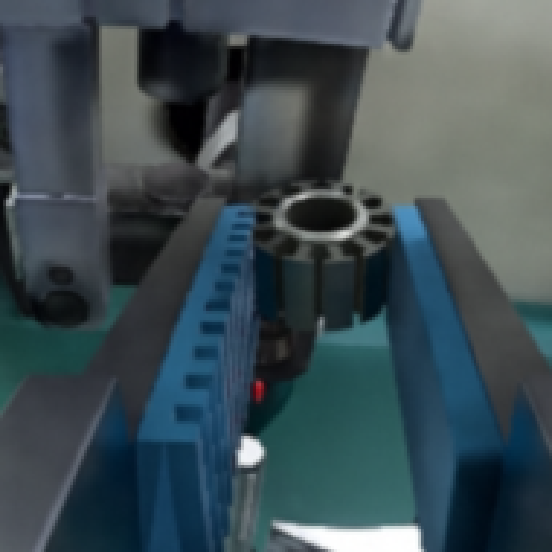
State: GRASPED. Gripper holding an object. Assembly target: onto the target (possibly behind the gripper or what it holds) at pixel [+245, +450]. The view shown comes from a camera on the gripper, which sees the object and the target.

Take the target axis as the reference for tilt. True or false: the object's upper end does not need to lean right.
false
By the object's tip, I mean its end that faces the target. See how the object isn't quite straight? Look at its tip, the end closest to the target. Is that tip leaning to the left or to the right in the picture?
Right
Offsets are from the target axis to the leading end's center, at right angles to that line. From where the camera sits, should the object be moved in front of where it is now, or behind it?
behind
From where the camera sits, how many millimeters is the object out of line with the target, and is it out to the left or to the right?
6.5 mm, to the right
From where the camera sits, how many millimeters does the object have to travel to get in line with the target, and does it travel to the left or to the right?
6.5 mm, to the left
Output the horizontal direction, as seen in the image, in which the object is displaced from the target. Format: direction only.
right
